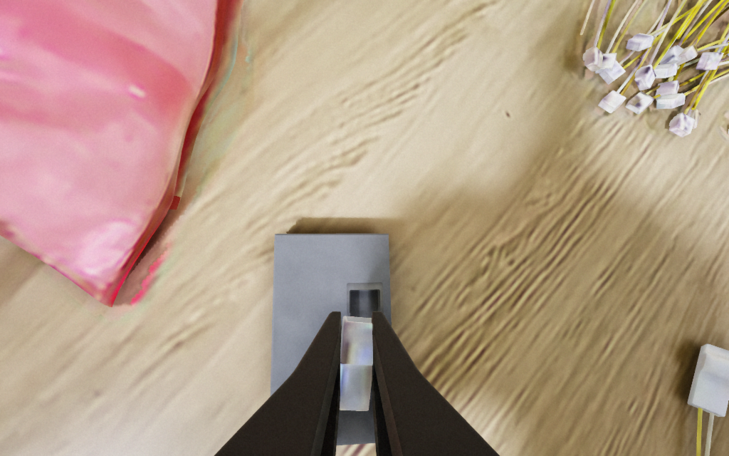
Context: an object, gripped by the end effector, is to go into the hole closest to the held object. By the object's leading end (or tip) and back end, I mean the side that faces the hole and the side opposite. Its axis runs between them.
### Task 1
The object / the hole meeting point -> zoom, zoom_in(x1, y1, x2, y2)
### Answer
zoom_in(250, 246, 460, 456)
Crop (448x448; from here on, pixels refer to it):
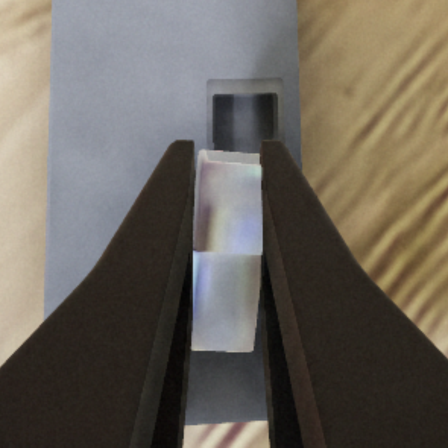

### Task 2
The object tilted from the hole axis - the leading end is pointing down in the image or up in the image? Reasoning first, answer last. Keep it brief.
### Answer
Leading end at (222, 239)
10 mm back along its center line: (230, 266)
If it were straight, that would be at (227, 253)
The difference has a component of 13.6 px down in the image
At about 7.89 px/mm, that's 13.6 / 7.89 = 1.7 mm
Its back end leans asin(1.7 / 10) = 10° that way, so its leading end points up in the image
Final answer: Up

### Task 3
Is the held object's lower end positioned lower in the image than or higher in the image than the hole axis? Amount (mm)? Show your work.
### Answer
Leading end at (222, 239), hole at (246, 174)
Gap along the axis ≈ 16.3 mm
Pushed straight in, it lands at (216, 221)
Its miss has a component of 47.2 px down in the image
Scale that way ≈ 6.13 px/mm
Offset = 47.2 / 6.13 = 7.7 mm
Final answer: 7.7 mm lower

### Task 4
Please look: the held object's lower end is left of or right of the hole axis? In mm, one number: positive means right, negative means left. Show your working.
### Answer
Leading end at (222, 239), hole at (246, 174)
Gap along the axis ≈ 16.3 mm
Pushed straight in, it lands at (216, 221)
Its miss has a component of 30.7 px left
Scale that way ≈ 5.88 px/mm
Offset = 30.7 / 5.88 = 5.2 mm
Final answer: -5.2

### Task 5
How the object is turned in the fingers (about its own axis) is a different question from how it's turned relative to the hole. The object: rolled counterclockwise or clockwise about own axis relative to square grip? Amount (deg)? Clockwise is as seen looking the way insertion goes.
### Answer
6 deg clockwise

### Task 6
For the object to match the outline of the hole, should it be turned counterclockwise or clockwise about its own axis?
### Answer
Counterclockwise

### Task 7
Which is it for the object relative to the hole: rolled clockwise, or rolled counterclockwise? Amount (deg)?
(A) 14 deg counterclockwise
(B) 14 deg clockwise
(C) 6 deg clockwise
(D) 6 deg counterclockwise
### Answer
C

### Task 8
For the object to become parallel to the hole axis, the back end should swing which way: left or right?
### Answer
Left
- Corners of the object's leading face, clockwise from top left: (198, 148), (265, 154), (246, 329), (178, 326)
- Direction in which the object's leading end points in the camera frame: [-0.13, 0.01, 0.99]
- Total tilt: 10 deg
